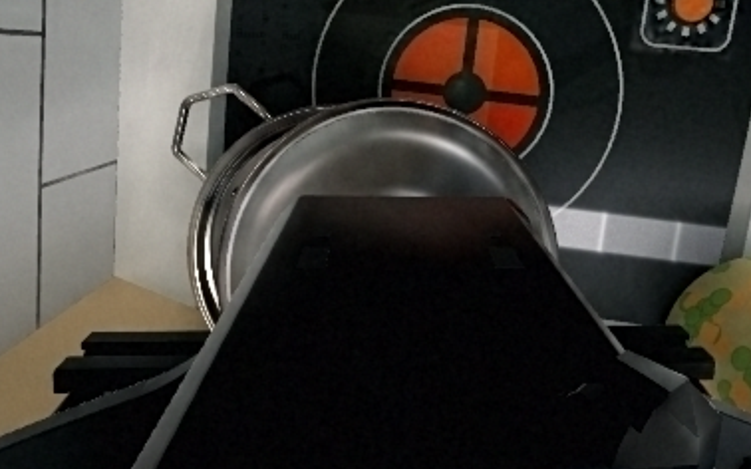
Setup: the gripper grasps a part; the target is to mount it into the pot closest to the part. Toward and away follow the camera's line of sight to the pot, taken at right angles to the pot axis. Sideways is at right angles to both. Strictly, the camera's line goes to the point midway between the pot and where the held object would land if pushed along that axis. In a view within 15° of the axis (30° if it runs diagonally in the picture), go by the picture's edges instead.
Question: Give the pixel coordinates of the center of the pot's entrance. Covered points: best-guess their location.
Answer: [343, 266]

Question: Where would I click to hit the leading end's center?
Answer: [391, 266]

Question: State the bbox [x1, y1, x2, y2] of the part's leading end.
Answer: [217, 97, 557, 444]

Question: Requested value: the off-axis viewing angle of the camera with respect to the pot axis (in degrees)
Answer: 28

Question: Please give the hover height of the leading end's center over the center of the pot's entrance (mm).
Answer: 17

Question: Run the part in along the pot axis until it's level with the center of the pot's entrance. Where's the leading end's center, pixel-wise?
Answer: [398, 241]

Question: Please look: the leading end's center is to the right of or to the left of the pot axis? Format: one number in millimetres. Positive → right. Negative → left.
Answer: 13

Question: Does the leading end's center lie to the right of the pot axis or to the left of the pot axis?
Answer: right

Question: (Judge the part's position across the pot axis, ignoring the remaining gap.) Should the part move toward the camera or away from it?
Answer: away

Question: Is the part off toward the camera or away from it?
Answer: toward

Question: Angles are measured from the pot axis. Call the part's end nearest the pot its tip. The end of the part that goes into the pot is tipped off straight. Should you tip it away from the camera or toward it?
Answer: toward

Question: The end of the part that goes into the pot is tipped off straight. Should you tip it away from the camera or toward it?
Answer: toward

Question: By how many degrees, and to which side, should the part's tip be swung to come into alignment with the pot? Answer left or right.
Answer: 3 degrees, right
